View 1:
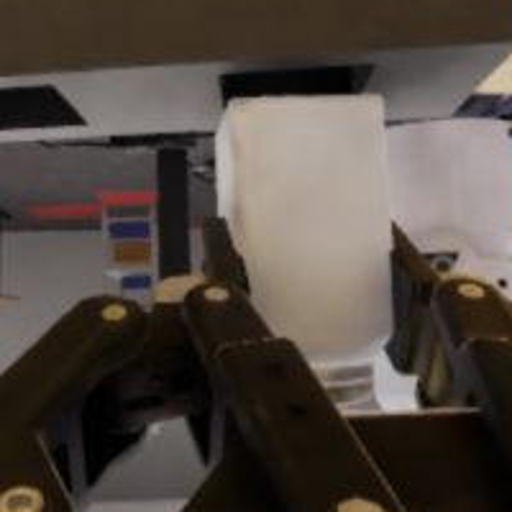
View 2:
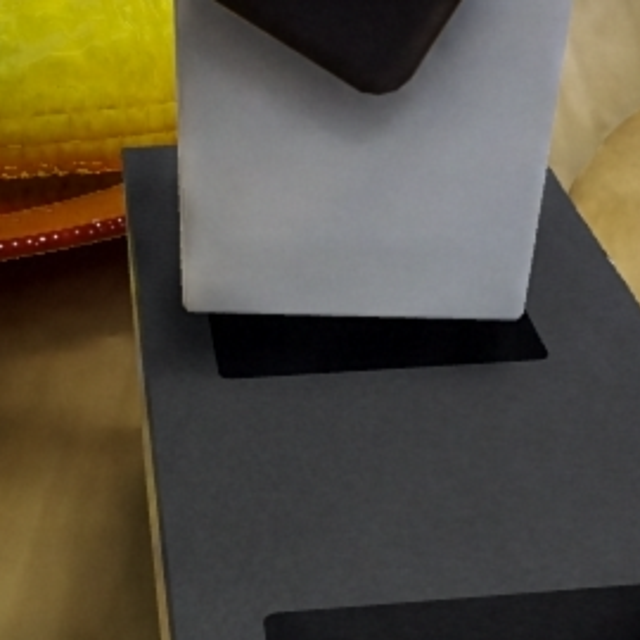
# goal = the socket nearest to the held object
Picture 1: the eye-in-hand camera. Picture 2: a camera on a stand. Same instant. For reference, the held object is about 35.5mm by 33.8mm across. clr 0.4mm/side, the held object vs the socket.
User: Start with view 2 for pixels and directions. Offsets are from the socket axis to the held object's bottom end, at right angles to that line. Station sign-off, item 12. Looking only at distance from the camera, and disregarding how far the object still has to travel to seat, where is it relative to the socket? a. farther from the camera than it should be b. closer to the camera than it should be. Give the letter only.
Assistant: b
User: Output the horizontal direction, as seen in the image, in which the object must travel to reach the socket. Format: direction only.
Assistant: right
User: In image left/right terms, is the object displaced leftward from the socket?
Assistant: Yes
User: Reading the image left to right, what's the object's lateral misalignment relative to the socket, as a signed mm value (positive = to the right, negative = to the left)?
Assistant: -2 mm
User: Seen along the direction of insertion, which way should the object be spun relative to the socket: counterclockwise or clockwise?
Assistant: It should be spun counterclockwise.
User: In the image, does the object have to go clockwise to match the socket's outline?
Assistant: No.
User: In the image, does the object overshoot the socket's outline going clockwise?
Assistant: Yes.
